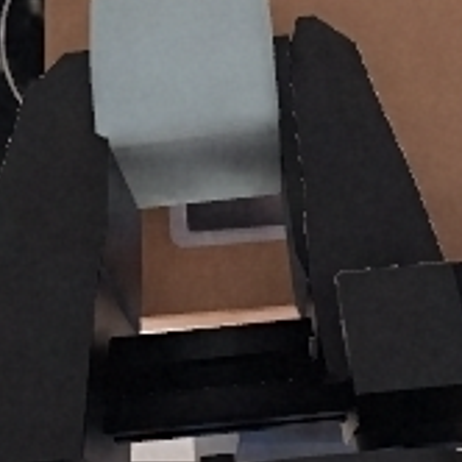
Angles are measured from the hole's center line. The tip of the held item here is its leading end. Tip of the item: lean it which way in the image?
Left
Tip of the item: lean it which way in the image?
Left
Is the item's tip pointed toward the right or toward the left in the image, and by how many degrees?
Toward the right, 4°
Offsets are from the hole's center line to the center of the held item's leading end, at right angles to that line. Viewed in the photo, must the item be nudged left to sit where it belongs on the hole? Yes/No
No
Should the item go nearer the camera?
No
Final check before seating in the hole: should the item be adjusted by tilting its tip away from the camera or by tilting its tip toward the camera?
It should be adjusted by tilting its tip 8° away from the camera.
